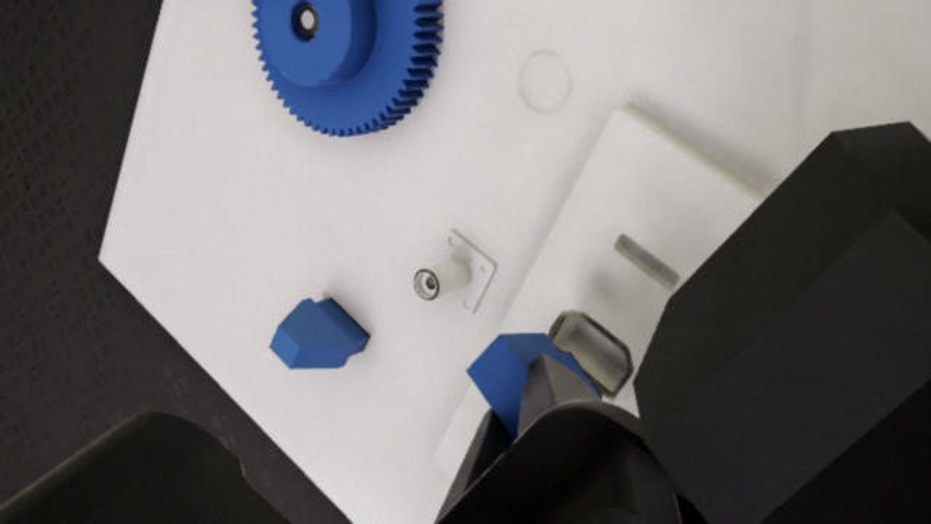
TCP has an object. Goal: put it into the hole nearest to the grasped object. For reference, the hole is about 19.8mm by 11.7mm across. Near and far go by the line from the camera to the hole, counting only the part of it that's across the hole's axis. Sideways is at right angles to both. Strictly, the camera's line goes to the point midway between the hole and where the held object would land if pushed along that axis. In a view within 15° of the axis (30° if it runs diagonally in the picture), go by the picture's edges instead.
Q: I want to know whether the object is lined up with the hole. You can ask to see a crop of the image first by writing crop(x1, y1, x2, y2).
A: crop(450, 234, 740, 524)
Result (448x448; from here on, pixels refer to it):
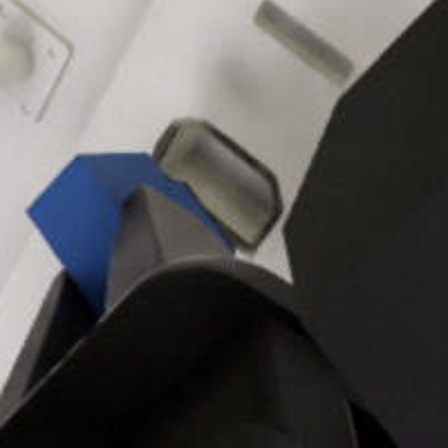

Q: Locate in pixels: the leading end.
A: [193, 231]

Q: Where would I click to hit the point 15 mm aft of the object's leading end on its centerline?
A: [137, 237]

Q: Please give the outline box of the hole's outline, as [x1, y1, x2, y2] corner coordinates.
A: [156, 124, 273, 245]

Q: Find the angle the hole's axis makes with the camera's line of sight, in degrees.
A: 34

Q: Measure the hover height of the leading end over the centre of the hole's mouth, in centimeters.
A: 1.6

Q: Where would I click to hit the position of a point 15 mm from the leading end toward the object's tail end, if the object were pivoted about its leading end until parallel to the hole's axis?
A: [138, 263]

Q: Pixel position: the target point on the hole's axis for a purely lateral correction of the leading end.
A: [163, 209]

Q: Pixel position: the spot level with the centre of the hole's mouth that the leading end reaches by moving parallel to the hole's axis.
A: [244, 201]

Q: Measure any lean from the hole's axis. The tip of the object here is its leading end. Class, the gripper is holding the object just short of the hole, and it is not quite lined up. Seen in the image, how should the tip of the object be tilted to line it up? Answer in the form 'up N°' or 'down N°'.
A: up 12°

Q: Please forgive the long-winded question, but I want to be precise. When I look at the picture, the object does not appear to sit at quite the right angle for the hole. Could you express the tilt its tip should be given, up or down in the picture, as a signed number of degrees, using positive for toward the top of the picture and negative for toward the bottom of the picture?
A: +12°

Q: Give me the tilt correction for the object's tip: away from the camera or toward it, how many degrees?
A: Toward the camera, 7°

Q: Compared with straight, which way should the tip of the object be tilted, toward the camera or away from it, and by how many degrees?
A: Toward the camera, 7°

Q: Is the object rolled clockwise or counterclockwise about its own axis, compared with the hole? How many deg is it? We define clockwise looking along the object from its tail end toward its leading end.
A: 9° clockwise

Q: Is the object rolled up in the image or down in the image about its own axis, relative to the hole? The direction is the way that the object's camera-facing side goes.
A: Down

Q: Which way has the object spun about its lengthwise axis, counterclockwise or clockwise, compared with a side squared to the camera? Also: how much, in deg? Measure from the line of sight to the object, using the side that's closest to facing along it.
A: 34° counterclockwise

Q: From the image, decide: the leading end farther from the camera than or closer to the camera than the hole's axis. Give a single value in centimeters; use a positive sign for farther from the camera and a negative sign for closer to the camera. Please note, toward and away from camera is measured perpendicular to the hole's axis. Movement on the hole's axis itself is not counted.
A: -0.3

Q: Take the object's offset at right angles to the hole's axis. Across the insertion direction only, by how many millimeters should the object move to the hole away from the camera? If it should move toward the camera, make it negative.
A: +3 mm

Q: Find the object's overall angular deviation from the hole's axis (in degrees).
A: 14
